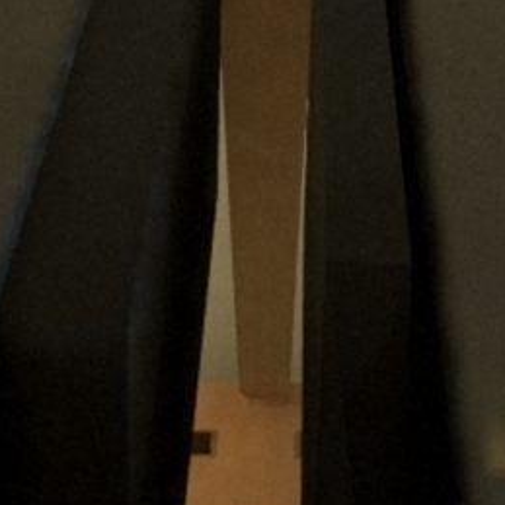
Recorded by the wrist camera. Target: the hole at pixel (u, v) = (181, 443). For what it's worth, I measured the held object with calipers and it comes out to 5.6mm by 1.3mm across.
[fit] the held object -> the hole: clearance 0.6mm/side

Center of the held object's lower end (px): [264, 394]
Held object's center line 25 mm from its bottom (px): [264, 334]
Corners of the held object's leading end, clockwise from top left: [245, 387], [284, 389], [284, 401], [244, 399]
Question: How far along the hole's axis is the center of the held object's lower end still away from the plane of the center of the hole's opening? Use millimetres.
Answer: Hard to tell from nearly end-on: probably 0 to 6 mm. A look from the side would help.
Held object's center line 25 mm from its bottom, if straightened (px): [262, 329]
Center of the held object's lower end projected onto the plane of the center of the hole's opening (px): [264, 399]
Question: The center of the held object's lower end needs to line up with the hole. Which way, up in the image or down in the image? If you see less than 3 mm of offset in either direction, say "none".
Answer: Down
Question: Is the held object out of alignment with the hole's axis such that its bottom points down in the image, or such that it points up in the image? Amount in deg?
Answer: 1° up
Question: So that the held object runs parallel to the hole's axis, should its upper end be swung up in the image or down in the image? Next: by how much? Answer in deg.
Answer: 1° up
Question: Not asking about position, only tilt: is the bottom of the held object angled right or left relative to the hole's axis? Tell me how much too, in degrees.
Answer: 1° left
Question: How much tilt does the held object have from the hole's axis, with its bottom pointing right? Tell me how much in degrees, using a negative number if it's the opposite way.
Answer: -1
